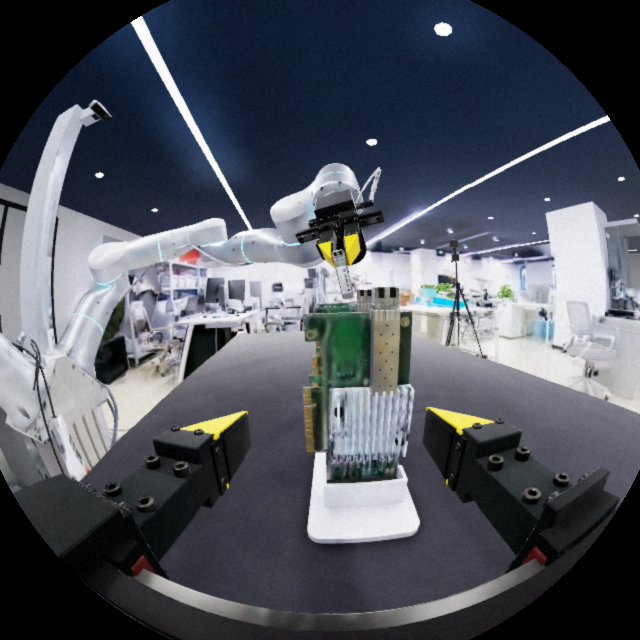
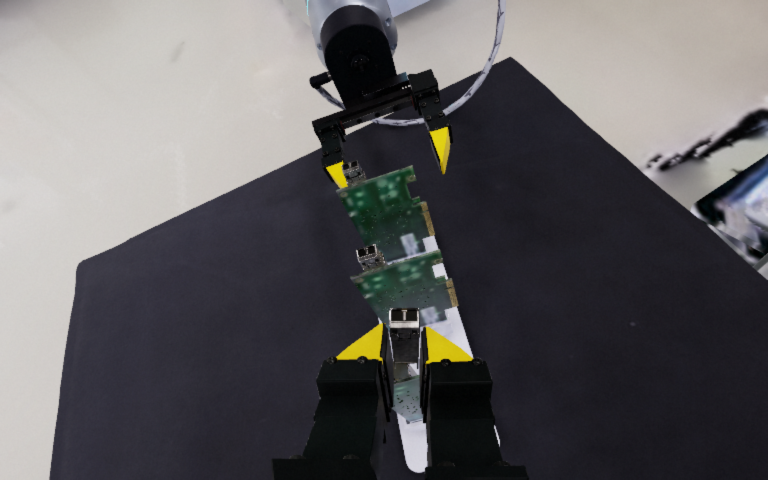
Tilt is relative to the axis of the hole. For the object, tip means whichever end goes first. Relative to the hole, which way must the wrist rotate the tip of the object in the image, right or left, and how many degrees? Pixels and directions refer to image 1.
Left, 11 degrees
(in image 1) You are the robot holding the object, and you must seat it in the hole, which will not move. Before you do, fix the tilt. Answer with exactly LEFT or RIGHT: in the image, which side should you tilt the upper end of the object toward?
RIGHT
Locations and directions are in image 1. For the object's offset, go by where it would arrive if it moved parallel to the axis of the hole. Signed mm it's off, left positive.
7.6 mm
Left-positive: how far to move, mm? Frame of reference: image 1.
-7.6 mm
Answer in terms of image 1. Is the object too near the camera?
Yes
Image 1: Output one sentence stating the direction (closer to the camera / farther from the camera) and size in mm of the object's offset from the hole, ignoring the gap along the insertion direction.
The object is 2.5 mm closer to the camera.
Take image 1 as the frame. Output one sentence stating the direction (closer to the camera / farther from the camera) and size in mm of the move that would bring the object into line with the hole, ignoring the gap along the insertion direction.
Move it 2.5 mm farther from the camera.
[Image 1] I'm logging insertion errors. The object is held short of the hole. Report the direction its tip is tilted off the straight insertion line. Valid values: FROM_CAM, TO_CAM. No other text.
FROM_CAM
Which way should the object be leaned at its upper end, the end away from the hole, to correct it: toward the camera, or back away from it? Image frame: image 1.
Back away from it
